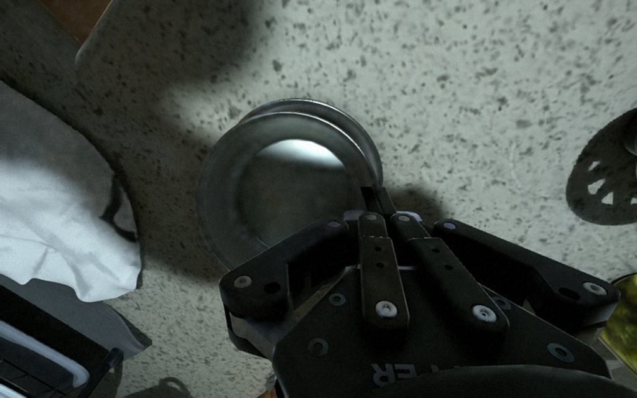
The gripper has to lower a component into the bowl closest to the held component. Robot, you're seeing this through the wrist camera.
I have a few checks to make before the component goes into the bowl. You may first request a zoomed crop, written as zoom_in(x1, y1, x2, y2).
zoom_in(160, 10, 450, 300)
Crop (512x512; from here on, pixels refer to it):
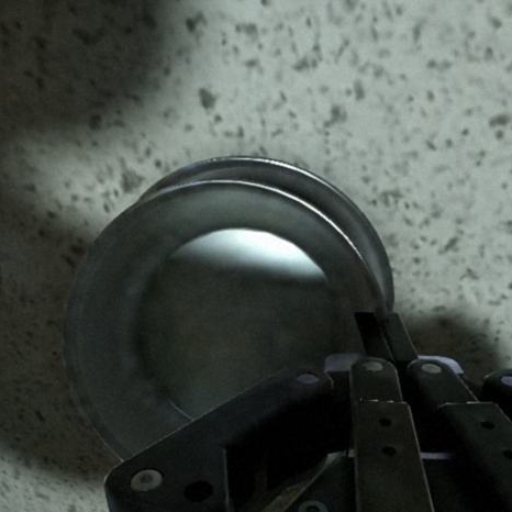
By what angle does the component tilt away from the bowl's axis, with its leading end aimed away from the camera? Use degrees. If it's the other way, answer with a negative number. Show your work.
If it were straight, the component would be seen about 31° from end-on
It's seen about 11° from end-on
Its tail end leans 31 - 11 = 20° towards the camera, so its leading end points away from the camera
So: 20
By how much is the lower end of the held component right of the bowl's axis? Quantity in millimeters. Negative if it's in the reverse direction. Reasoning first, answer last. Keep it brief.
Leading end at (241, 332), bowl at (247, 307)
Gap along the axis ≈ 23.6 mm
Pushed straight in, it lands at (249, 308)
Its miss has a component of 1.4 px right
Scale that way ≈ 2.16 px/mm
Offset = 1.4 / 2.16 = 0.6 mm
So: 0.6
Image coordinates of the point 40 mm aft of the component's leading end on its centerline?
(223, 348)
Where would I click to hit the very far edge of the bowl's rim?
(213, 408)
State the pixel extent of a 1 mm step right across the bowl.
2.2
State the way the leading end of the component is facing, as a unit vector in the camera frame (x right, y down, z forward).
[0.07, -0.14, 0.99]
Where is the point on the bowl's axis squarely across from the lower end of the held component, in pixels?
(239, 332)
